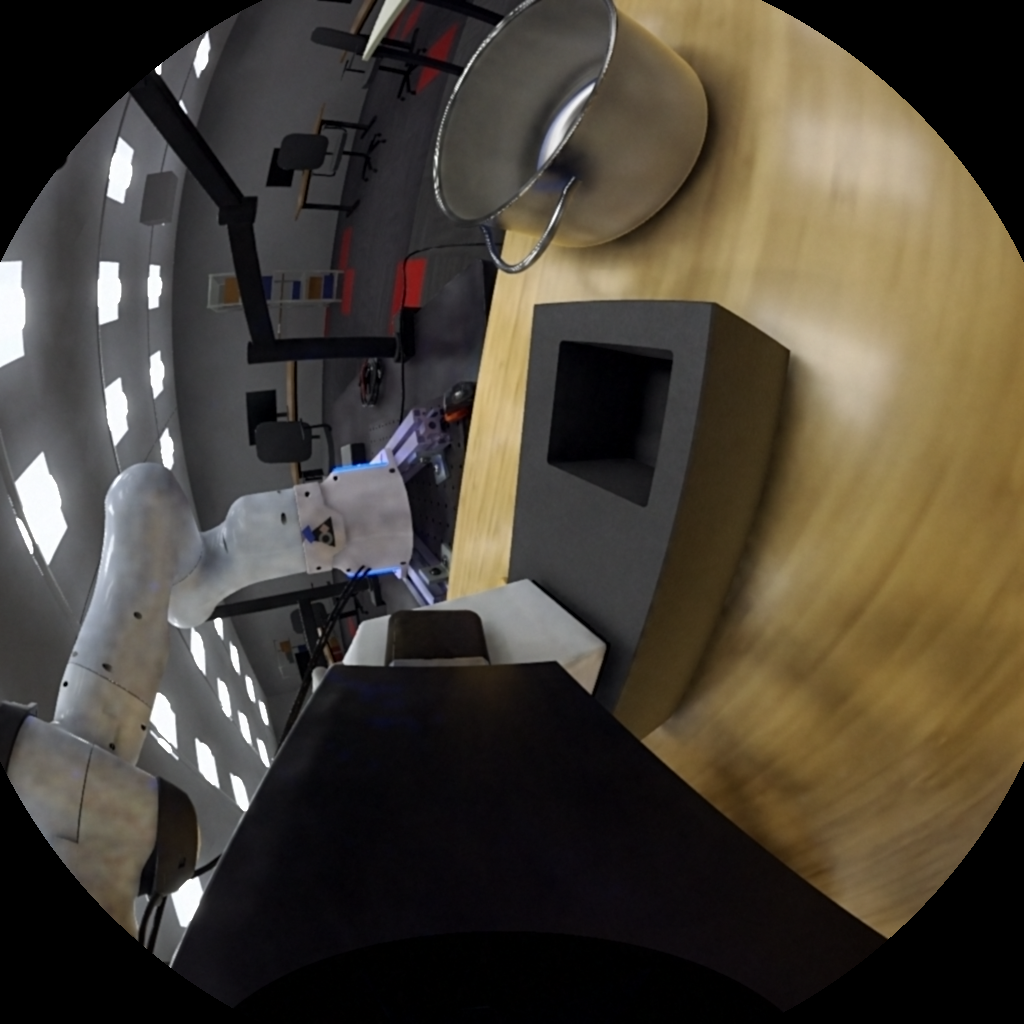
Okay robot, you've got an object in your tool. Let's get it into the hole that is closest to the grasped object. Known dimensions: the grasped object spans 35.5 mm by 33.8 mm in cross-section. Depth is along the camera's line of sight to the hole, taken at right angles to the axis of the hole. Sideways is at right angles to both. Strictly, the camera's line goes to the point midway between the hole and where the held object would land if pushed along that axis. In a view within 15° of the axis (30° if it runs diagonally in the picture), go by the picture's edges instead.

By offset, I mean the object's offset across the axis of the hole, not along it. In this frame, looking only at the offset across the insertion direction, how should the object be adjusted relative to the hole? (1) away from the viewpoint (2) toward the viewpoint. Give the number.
1
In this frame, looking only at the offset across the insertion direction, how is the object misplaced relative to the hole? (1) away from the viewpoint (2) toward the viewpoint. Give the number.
2
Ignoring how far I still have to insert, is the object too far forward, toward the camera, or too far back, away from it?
It's too far forward.
